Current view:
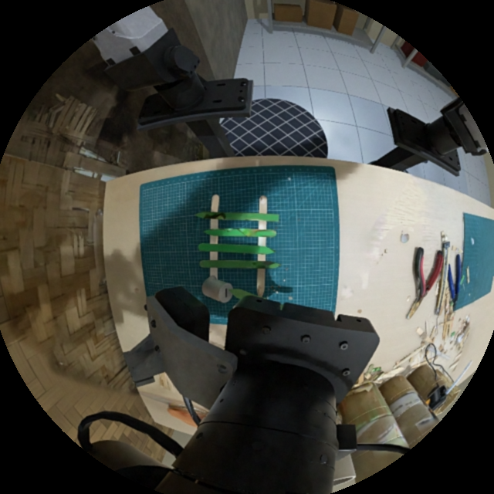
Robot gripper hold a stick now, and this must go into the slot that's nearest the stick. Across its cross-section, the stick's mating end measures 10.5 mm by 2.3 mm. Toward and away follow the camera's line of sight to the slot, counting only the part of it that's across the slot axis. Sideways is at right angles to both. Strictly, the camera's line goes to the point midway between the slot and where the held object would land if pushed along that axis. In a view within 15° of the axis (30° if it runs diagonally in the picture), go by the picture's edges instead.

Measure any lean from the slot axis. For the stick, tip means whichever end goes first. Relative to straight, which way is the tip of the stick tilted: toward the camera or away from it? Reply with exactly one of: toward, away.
toward
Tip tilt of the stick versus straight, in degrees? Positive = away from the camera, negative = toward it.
-10°
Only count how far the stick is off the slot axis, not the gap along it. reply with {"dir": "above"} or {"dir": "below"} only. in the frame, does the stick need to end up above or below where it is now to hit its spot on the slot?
{"dir": "below"}
